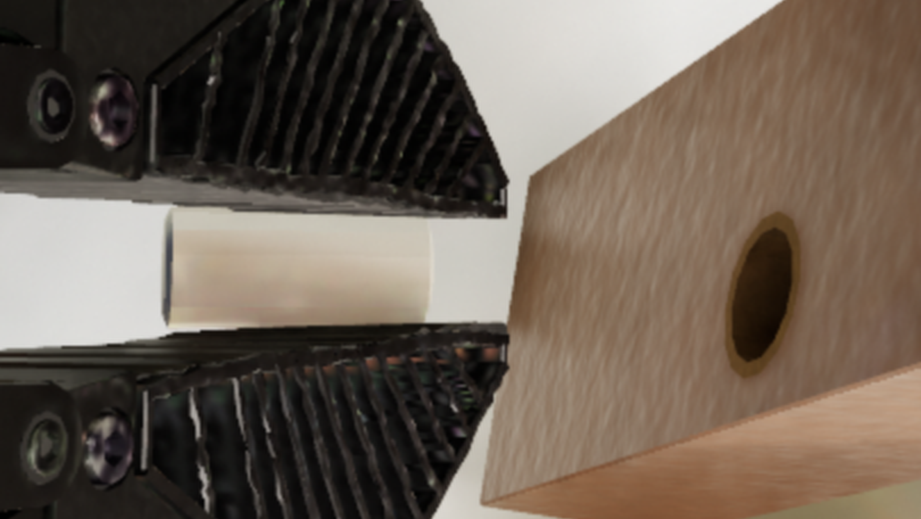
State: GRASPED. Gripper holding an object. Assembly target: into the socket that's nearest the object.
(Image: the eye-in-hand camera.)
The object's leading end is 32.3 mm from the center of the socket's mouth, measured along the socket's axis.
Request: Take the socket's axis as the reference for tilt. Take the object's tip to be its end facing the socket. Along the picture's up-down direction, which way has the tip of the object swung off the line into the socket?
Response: Upward

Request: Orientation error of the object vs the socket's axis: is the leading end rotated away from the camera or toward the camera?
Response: toward

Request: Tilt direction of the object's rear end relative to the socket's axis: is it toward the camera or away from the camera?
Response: away

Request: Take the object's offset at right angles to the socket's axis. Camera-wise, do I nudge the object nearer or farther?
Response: nearer

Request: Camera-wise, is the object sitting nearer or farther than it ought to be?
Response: farther
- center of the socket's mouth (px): [761, 294]
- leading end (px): [425, 269]
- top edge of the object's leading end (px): [427, 211]
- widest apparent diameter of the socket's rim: 138 px
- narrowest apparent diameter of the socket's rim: 54 px
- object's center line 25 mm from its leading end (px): [165, 267]
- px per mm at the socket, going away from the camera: 3.8
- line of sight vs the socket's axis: 66.4 degrees
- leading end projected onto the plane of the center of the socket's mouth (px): [709, 329]
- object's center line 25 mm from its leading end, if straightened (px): [174, 216]
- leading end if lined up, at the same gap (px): [467, 228]
